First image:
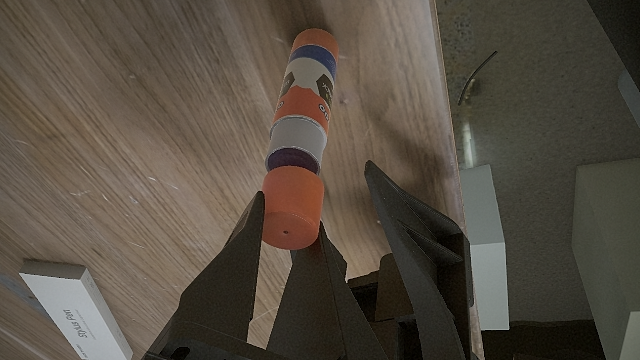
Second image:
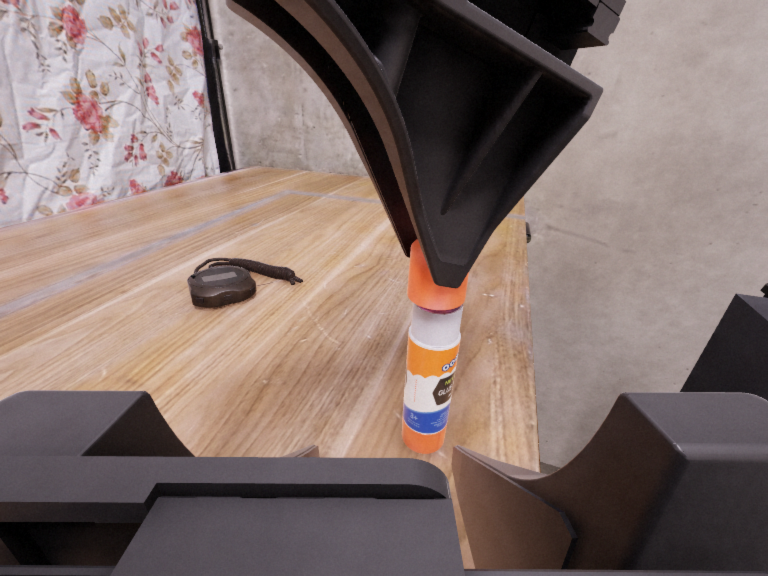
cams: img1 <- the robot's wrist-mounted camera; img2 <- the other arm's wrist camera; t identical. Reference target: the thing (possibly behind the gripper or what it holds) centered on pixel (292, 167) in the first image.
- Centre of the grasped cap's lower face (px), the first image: [293, 187]
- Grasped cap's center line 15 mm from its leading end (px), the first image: [288, 213]
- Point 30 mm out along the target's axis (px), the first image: [281, 219]
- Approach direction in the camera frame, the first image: [0.10, -0.72, 0.69]
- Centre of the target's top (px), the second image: [438, 301]
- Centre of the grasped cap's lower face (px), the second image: [435, 294]
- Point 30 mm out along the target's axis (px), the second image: [444, 243]
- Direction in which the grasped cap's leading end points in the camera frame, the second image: [-0.03, 0.87, 0.49]
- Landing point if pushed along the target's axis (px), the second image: [434, 306]
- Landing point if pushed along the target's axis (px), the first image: [295, 176]
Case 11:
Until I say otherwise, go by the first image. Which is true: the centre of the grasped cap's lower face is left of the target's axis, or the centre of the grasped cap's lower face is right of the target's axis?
Right
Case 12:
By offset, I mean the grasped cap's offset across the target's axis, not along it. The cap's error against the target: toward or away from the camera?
Away
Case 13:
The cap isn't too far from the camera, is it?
Yes, it is.
